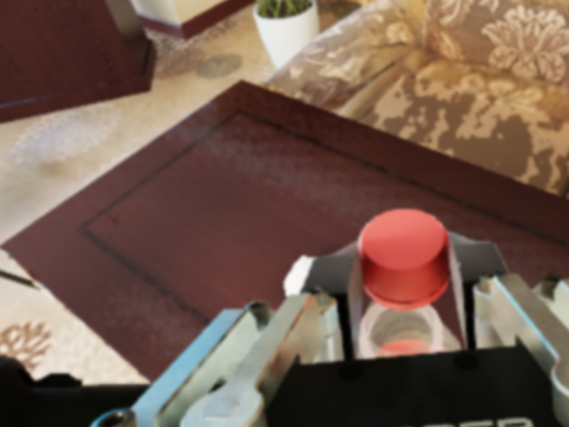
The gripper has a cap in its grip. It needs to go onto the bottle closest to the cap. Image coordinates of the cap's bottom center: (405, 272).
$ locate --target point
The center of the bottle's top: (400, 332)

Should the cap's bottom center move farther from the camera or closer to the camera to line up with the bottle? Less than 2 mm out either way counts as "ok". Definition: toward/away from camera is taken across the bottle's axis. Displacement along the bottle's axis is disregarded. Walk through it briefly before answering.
Bottom at (405, 272), bottle at (400, 332)
Gap along the axis ≈ 30.7 mm
Pushed straight on, it lands at (410, 318)
Its miss has a component of 13.3 px farther from the camera
Scale that way ≈ 2.49 px/mm
Offset = 13.3 / 2.49 = 5.3 mm
So: closer
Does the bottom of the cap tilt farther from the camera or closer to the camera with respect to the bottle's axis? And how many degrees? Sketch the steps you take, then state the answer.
Bottom at (405, 272)
10 mm back along its center line: (404, 252)
If it were straight, that would be at (403, 255)
The difference has a component of 3.0 px farther from the camera
At about 2.49 px/mm, that's 3.0 / 2.49 = 1.2 mm
Its top leans asin(1.2 / 10) = 7° that way, so its bottom points closer to the camera
So: 7 deg closer
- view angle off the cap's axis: 41 deg
